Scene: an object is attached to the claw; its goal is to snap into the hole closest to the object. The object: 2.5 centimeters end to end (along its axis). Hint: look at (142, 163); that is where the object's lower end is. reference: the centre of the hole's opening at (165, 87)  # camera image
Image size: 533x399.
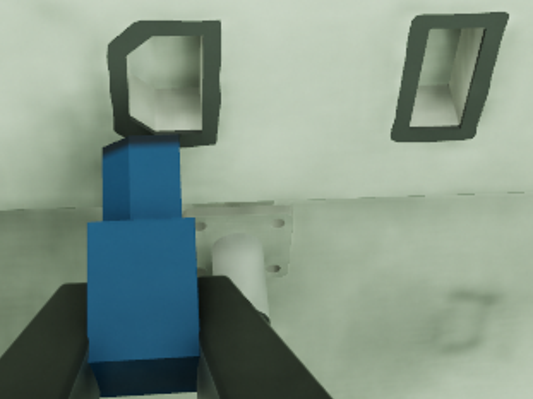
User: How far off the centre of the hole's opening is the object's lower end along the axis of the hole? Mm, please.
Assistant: 12.9 mm
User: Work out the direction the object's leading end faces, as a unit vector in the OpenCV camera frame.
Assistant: [-0.07, -0.90, 0.42]
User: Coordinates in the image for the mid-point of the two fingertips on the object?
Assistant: (155, 299)
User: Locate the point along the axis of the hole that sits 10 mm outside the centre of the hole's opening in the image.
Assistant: (166, 146)
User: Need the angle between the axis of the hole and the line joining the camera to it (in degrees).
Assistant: 46 degrees
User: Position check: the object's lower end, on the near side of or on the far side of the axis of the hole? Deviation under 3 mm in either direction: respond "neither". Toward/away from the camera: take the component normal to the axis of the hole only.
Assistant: neither
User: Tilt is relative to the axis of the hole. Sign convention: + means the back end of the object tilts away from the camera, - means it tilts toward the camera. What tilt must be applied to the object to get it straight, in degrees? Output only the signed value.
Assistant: -19
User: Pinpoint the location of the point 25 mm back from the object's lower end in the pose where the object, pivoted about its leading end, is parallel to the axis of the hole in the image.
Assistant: (142, 346)
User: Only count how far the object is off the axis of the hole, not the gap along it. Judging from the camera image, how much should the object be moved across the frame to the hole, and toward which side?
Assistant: 3.0 mm toward the right
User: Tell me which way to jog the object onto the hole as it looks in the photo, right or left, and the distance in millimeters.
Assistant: Right, 3.0 millimeters
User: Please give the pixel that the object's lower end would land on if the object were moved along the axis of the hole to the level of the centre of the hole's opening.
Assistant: (142, 86)
